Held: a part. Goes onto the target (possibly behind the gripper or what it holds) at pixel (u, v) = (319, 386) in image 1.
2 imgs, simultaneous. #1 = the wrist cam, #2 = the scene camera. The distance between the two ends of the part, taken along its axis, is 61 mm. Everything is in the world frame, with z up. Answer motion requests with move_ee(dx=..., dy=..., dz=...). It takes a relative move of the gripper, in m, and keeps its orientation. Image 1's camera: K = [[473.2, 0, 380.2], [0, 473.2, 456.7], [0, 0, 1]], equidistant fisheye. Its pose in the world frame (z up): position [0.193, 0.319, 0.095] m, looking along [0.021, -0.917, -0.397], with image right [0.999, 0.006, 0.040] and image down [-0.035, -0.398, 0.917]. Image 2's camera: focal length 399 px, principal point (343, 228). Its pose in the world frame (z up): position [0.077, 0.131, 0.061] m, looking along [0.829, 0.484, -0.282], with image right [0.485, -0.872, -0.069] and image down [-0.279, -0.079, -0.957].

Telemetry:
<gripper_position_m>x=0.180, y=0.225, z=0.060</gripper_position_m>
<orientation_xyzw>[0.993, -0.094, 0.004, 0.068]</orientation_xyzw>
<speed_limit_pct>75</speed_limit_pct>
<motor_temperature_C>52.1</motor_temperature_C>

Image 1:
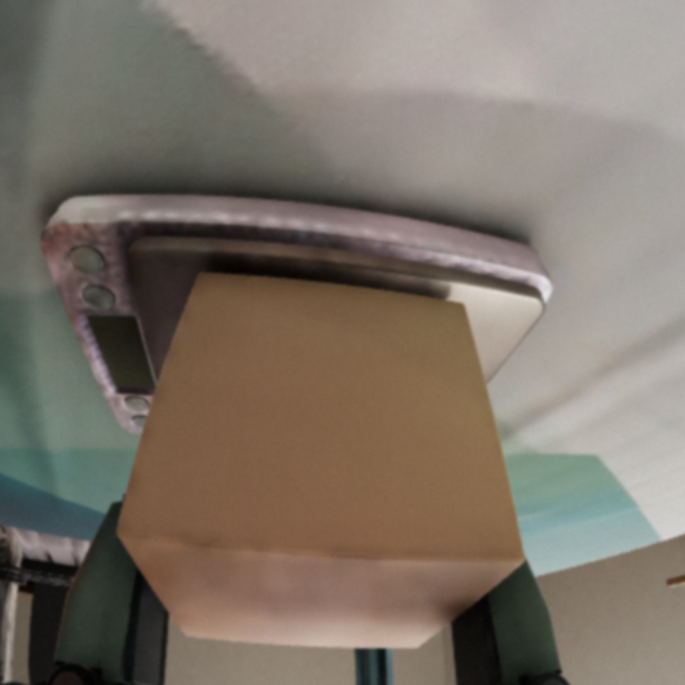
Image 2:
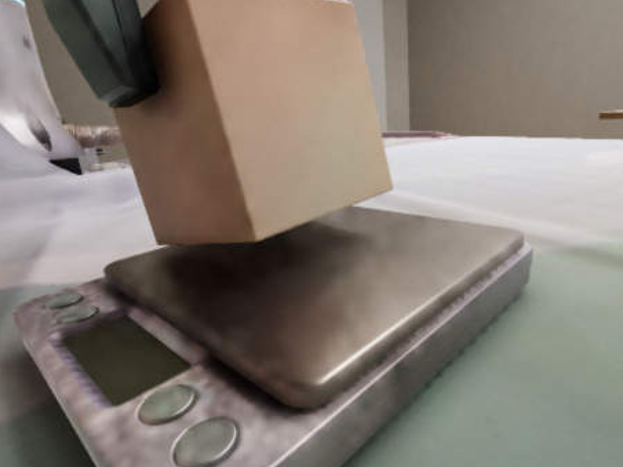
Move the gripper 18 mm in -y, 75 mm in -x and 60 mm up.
move_ee(dx=-0.075, dy=-0.018, dz=0.060)

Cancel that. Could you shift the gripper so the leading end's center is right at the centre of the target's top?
move_ee(dx=-0.002, dy=-0.017, dz=-0.008)
